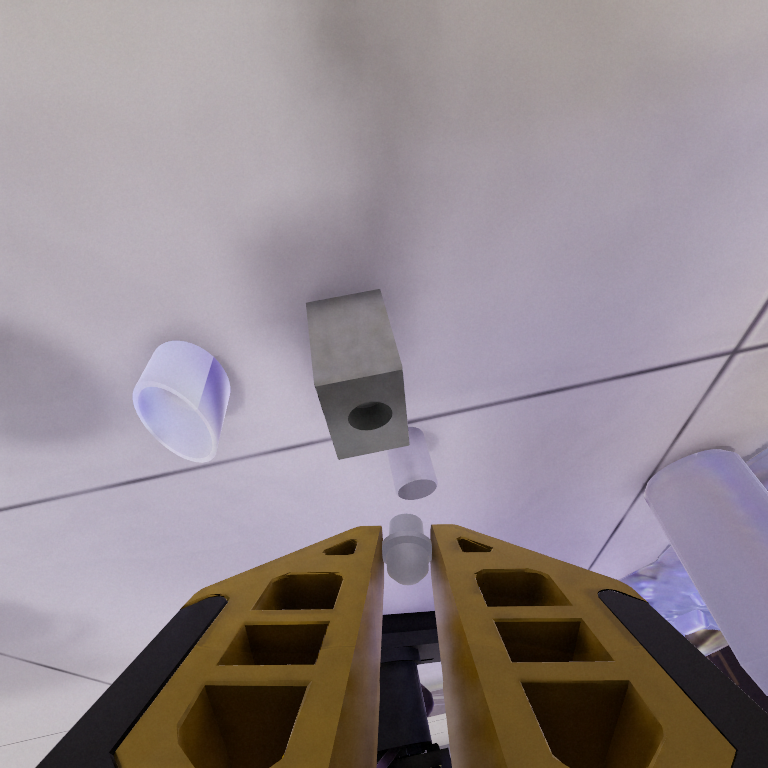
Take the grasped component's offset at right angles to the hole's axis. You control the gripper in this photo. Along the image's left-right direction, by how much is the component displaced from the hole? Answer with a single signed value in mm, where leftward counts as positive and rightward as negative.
-3.0 mm
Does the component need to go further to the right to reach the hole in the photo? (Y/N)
N
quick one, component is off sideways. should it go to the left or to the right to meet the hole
to the left
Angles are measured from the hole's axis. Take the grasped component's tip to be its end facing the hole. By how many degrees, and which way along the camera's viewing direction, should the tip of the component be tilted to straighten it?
16.9° toward the camera
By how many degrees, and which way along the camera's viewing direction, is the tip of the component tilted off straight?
16.9° away from the camera
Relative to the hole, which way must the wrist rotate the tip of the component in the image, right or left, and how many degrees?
Left, 8.5 degrees
